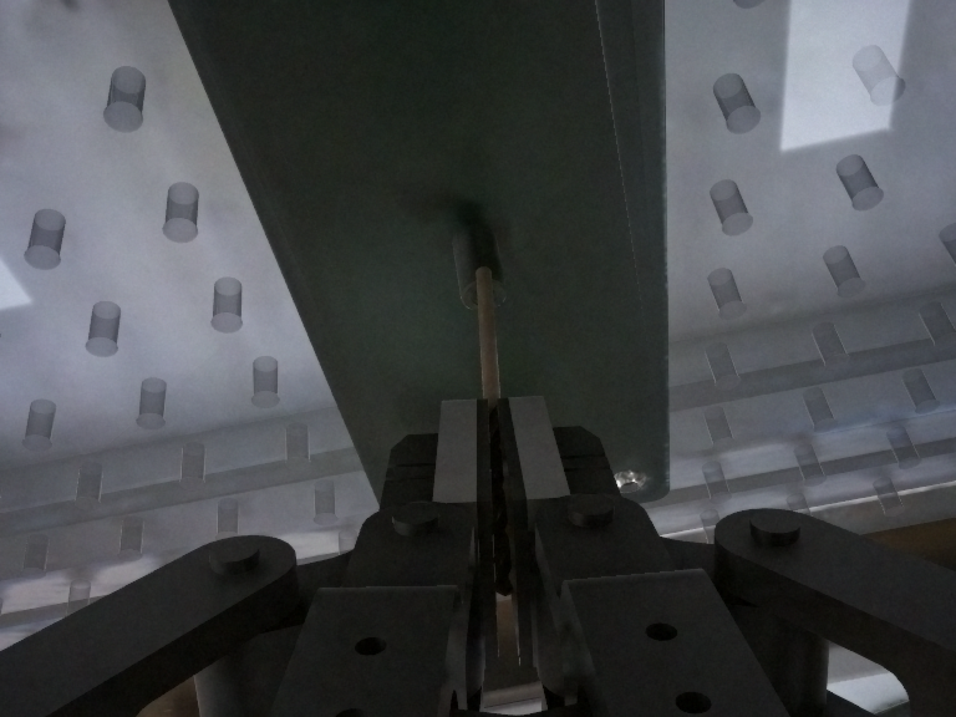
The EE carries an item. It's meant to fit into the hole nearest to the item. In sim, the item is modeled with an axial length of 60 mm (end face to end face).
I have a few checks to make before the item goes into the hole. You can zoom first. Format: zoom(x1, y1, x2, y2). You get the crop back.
zoom(350, 160, 620, 430)
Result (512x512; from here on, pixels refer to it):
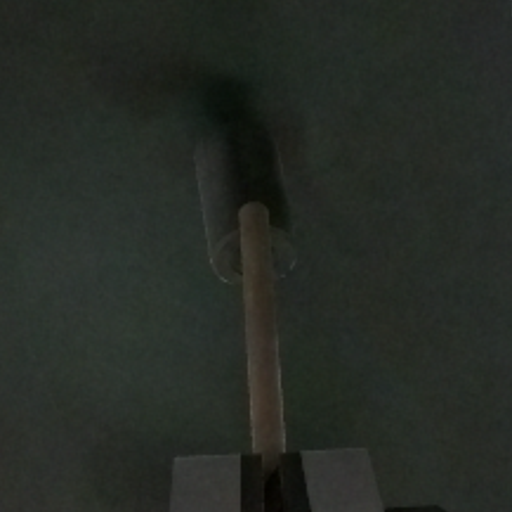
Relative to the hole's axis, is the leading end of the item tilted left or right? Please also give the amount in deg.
Right, 4°
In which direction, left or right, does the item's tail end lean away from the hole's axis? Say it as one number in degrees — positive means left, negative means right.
+4
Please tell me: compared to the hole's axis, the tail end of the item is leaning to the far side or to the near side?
Near side
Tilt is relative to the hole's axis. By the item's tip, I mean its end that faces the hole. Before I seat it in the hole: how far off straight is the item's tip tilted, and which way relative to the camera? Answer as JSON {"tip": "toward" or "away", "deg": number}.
{"tip": "away", "deg": 4}
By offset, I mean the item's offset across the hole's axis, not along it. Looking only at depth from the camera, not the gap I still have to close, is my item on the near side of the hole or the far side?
It's on the near side.
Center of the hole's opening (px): (255, 259)
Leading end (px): (253, 211)
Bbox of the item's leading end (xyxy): [239, 200, 268, 221]
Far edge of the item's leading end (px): (255, 221)
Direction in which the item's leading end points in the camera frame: [-0.04, -0.73, 0.68]
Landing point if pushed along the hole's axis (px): (249, 188)
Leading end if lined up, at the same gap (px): (259, 282)
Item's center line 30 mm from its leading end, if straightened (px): (303, 489)
